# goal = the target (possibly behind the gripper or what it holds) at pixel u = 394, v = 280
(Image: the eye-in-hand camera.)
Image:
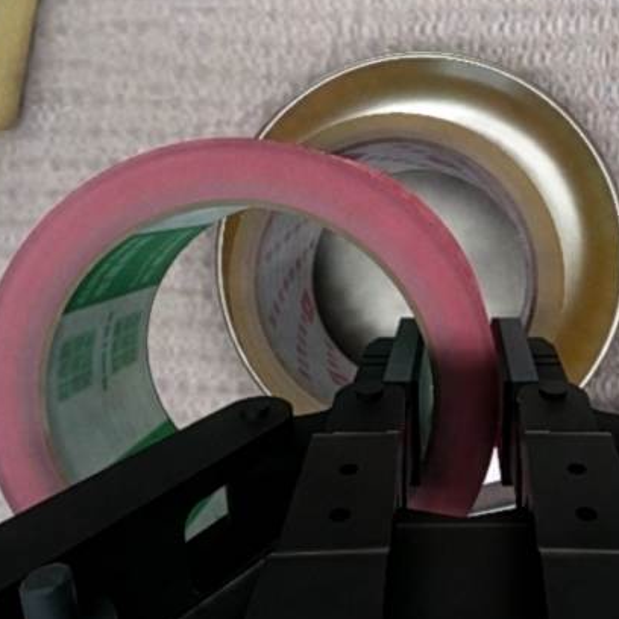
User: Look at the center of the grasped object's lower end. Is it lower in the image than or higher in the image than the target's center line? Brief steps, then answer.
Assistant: Leading end at (294, 346), target at (394, 280)
Gap along the axis ≈ 7.4 mm
Pushed straight on, it lands at (302, 343)
Its miss has a component of 63.0 px toward the bottom of the picture
Scale that way ≈ 3.69 px/mm
Offset = 63.0 / 3.69 = 17.1 mm
Answer: lower

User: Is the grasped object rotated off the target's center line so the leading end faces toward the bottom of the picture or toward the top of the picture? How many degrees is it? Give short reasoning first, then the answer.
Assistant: Leading end at (294, 346)
30 mm back along its center line: (260, 379)
If it were straight, that would be at (249, 363)
The difference has a component of 15.7 px toward the bottom of the picture
At about 4.65 px/mm, that's 15.7 / 4.65 = 3.4 mm
Its tail end leans asin(3.4 / 30) = 7° that way, so its leading end points toward the top of the picture
Answer: up, 7 deg

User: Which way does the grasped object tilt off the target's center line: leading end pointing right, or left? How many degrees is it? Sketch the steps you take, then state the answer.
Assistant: Leading end at (294, 346)
30 mm back along its center line: (260, 379)
If it were straight, that would be at (249, 363)
The difference has a component of 10.6 px right
At about 4.54 px/mm, that's 10.6 / 4.54 = 2.3 mm
Its tail end leans asin(2.3 / 30) = 4° that way, so its leading end points left
Answer: left, 4 deg
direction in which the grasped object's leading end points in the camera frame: [-0.02, -0.09, 1.00]
